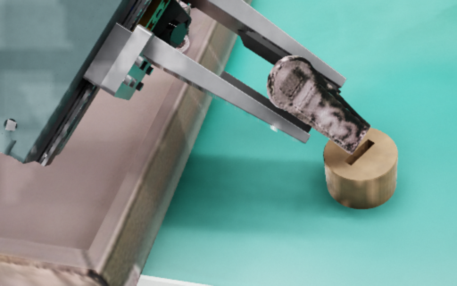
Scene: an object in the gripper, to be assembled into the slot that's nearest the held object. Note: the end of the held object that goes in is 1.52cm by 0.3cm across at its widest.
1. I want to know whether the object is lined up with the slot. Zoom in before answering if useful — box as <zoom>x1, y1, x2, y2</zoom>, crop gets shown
<zoom>210, 0, 430, 220</zoom>
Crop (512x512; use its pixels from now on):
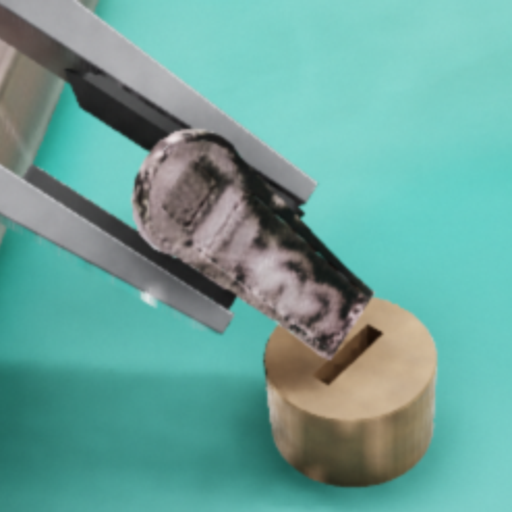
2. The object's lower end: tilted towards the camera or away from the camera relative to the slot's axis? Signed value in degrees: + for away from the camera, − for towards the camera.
10
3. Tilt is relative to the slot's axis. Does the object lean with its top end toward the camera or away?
toward
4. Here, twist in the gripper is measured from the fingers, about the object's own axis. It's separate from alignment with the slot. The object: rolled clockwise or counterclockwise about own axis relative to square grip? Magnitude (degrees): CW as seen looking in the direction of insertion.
clockwise, 1 deg
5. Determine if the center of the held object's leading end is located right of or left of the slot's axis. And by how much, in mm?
right, 0.1 mm
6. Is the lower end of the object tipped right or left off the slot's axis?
right
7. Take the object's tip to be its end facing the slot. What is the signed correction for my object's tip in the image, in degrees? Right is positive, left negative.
-30°
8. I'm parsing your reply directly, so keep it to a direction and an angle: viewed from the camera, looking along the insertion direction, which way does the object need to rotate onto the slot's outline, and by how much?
counterclockwise 3°
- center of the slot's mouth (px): [348, 354]
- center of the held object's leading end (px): [348, 324]
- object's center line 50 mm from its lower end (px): [173, 181]
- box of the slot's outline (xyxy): [311, 324, 384, 385]
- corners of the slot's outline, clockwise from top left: [311, 375], [367, 324], [384, 333], [328, 385]
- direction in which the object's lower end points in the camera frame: [0.70, 0.43, 0.57]
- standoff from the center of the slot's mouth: 7.6 mm
